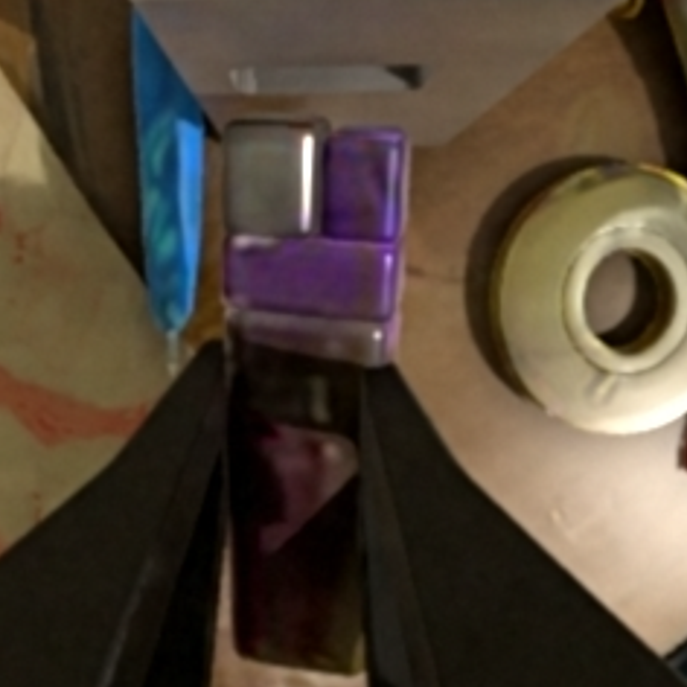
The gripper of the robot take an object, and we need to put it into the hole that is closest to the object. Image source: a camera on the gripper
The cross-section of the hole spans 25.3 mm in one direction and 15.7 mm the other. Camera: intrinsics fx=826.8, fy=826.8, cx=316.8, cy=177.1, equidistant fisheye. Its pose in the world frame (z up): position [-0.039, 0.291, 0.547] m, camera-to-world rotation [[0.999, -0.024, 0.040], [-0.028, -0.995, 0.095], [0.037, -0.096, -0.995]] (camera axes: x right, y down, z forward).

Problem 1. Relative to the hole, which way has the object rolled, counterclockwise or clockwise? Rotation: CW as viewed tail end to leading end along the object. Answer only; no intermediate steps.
counterclockwise
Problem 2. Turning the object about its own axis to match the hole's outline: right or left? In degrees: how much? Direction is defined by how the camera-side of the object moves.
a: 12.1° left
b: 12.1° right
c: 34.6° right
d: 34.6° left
b
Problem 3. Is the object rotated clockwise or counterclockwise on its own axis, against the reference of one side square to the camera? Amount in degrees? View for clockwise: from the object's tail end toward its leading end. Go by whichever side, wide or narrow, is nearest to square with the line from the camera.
11.0° counterclockwise
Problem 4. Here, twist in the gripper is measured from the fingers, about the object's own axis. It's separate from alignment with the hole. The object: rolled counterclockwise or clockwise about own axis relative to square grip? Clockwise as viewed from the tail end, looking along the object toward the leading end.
counterclockwise
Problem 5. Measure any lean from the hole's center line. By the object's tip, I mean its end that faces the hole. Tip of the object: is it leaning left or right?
Right.
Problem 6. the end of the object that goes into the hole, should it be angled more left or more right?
left
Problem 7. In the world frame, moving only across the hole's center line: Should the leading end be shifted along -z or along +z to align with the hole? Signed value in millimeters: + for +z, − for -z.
-5.4
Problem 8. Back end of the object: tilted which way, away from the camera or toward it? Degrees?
Away from the camera, 15.2°
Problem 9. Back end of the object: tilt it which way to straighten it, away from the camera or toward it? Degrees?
Toward the camera, 15.2°
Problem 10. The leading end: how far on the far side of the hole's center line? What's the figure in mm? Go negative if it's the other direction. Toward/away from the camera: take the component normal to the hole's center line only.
-5.5
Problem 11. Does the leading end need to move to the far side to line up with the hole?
yes
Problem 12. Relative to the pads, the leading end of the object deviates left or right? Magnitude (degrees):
0.7° right
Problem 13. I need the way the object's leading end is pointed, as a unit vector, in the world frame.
[0.04, 0.96, 0.27]
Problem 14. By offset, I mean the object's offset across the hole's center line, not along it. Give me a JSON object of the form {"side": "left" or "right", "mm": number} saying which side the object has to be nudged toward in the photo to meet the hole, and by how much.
{"side": "right", "mm": 2.0}
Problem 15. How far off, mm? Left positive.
2.0 mm
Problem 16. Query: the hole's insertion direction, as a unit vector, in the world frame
[0.00, 1.00, 0.00]
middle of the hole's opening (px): (331, 80)
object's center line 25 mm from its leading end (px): (311, 314)
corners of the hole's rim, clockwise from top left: (228, 69), (438, 64), (420, 90), (238, 94)
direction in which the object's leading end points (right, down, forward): [0.03, -0.99, -0.17]
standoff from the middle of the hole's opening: 5.8 mm
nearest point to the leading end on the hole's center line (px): (332, 124)
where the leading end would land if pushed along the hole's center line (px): (315, 71)
